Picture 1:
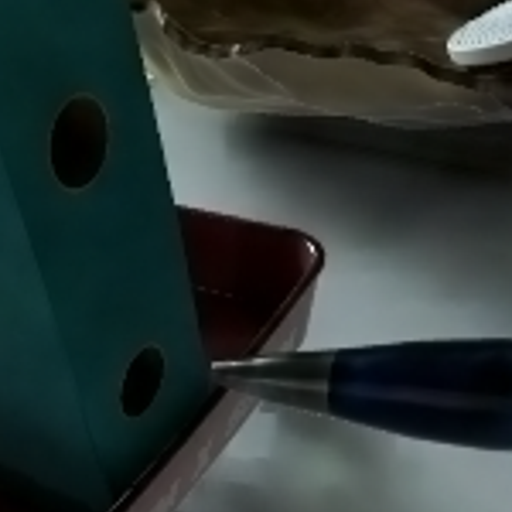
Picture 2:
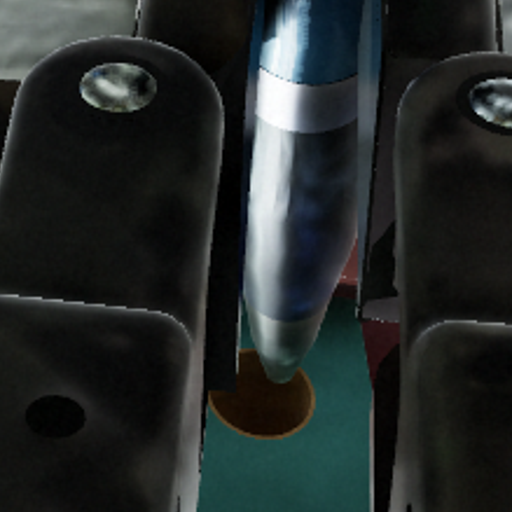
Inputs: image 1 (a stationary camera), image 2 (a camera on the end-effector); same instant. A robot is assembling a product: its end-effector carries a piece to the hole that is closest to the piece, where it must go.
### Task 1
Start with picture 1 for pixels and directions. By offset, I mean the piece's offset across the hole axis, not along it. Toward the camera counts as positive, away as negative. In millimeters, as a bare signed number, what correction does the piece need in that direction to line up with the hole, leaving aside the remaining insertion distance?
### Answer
-3.7
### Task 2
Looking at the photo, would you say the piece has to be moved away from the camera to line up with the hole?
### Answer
Yes
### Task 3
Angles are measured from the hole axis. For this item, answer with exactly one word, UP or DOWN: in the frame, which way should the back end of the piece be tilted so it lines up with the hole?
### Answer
DOWN
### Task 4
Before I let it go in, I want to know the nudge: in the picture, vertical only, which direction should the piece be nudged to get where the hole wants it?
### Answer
Down
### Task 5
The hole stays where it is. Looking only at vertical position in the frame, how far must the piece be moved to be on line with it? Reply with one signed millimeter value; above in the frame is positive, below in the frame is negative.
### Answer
-3.9 mm
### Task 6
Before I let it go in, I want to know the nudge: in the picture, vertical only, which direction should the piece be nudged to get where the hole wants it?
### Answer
Down
